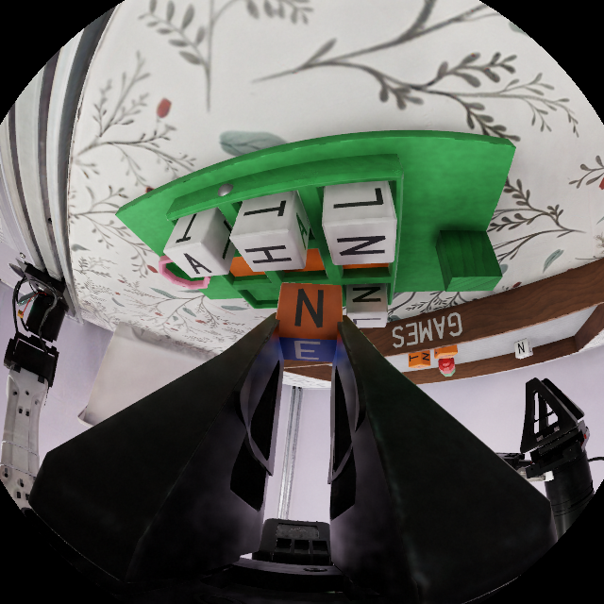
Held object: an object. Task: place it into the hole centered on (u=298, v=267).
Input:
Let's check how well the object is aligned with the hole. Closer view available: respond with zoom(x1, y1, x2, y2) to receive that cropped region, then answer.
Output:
zoom(190, 140, 430, 380)
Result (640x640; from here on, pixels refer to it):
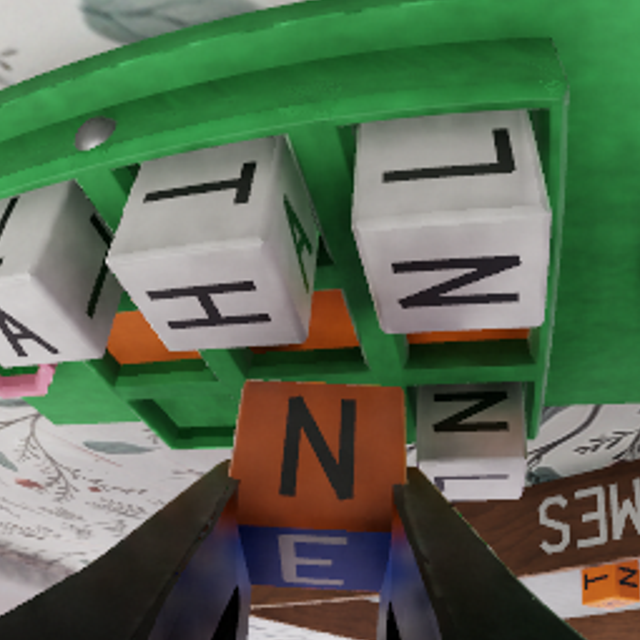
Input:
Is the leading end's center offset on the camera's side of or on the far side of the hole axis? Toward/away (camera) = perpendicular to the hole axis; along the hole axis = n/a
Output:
Camera's side
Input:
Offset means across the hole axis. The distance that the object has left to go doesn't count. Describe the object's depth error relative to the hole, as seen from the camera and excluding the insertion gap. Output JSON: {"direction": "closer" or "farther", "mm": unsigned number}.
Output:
{"direction": "closer", "mm": 12.5}
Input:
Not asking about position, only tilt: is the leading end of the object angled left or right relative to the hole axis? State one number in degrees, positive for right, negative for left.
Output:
-1
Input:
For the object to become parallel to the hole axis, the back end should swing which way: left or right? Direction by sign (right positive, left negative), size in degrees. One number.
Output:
-1
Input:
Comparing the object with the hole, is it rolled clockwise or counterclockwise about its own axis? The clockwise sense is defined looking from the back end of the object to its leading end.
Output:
Clockwise
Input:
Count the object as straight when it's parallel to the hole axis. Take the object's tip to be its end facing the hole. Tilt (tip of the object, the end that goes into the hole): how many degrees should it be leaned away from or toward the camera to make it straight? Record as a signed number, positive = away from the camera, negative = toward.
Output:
-9°
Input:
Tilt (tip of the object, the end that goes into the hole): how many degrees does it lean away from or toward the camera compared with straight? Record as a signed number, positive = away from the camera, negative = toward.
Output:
9°
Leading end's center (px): (323, 425)
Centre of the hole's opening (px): (288, 339)
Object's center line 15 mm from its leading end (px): (316, 524)
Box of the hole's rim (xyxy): [198, 290, 369, 378]
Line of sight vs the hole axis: 56°
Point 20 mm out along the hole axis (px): (275, 447)
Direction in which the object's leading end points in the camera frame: [0.07, -0.82, 0.57]
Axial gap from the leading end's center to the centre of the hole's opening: 21.5 mm
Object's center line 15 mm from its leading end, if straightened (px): (313, 531)
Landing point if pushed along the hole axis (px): (334, 298)
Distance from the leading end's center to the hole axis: 14.1 mm
